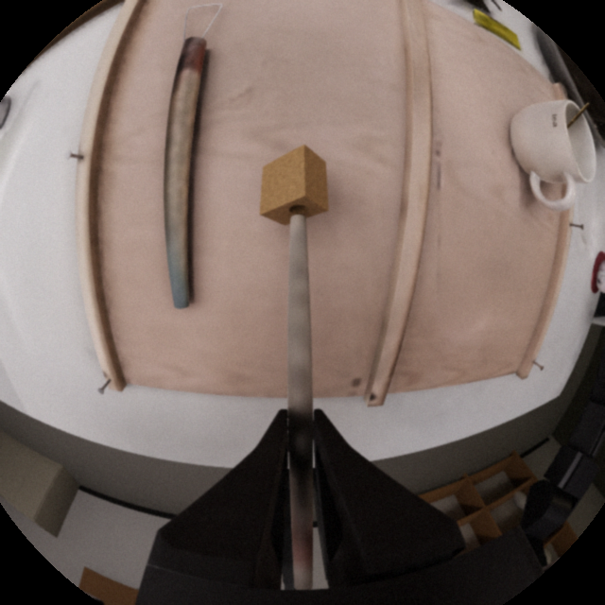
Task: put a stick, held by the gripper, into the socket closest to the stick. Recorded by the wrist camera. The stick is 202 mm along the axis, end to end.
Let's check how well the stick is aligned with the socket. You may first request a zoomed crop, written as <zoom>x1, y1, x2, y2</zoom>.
<zoom>250, 180, 370, 300</zoom>
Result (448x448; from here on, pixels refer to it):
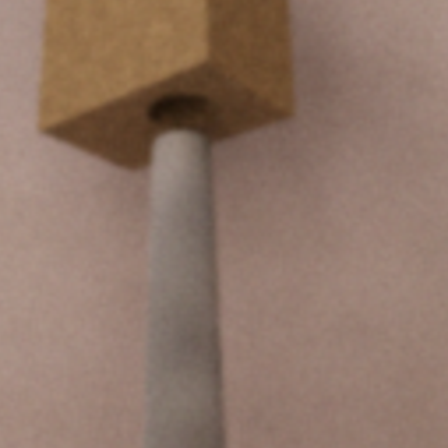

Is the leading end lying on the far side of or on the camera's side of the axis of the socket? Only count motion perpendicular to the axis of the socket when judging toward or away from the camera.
far side

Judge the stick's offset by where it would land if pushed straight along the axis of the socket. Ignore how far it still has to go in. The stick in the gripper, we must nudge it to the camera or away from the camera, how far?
To the camera, 4 mm.

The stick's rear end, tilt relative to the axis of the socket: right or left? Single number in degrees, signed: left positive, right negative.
0

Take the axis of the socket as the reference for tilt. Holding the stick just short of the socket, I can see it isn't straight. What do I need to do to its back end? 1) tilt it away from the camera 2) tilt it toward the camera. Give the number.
1
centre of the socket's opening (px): (183, 111)
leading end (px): (182, 146)
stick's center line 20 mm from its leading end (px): (183, 277)
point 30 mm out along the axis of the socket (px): (184, 327)
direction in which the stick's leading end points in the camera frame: [-0.01, -0.97, 0.25]
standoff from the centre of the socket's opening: 3 mm
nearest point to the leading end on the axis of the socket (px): (183, 133)
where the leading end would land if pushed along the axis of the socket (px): (182, 125)
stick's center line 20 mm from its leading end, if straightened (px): (182, 285)
